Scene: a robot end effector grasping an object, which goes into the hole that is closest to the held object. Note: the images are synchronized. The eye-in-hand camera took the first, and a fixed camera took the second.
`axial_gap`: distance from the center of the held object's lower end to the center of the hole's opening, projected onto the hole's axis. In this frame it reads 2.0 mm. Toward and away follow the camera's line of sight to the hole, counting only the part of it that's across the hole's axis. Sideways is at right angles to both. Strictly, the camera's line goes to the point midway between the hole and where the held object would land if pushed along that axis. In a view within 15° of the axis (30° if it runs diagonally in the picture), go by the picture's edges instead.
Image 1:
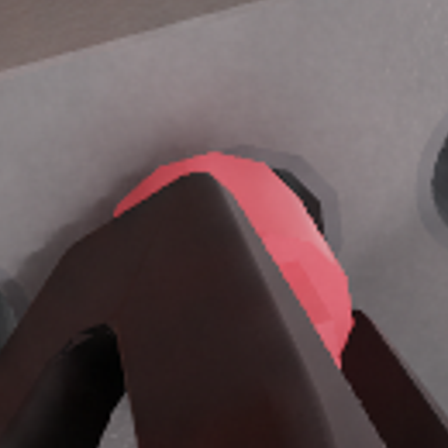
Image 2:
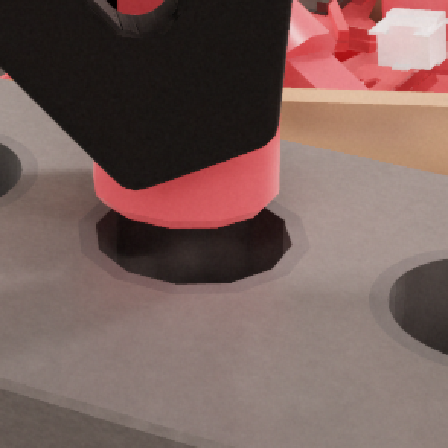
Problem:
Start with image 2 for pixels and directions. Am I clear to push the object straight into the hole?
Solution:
Not yet. Swing the object's tail end 5 deg to the near side, pivoting on its leading end. Move the object 0.8 mm right and 4.2 mm to the near side. Then push it straight in.
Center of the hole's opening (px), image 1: [228, 252]
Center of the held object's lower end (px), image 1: [202, 241]
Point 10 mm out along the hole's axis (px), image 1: [264, 321]
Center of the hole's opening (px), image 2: [192, 234]
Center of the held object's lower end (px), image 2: [184, 193]
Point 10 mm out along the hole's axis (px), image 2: [195, 136]
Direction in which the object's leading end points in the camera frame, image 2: [0.00, 0.96, 0.28]
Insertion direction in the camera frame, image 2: [0.01, 0.93, 0.36]
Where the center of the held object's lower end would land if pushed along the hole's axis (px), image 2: [184, 212]
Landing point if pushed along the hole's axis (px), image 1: [195, 228]

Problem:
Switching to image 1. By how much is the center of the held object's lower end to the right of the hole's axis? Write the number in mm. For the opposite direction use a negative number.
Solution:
-1.5

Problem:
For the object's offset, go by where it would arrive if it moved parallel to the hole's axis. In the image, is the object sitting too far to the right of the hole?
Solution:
No
